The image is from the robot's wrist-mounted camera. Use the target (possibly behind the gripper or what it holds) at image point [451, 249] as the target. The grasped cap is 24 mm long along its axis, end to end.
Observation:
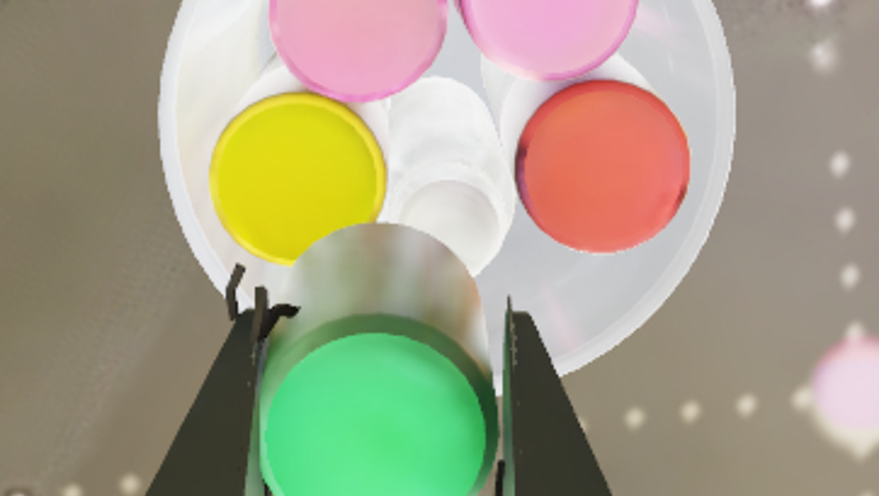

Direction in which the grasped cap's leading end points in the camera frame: [-0.01, -0.20, 0.98]
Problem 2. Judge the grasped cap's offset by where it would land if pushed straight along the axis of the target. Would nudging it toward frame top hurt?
Yes
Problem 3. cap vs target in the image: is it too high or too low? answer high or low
high
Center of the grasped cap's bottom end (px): [378, 323]
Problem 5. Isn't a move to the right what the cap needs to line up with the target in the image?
Yes
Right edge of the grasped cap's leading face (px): [484, 323]
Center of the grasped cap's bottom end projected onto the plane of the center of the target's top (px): [381, 228]
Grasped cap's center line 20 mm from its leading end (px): [376, 418]
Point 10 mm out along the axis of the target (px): [454, 273]
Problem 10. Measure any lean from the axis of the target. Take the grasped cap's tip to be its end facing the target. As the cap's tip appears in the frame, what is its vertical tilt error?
Tip tilted up
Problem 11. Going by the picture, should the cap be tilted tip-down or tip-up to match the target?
tip-down
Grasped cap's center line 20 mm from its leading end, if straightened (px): [376, 402]
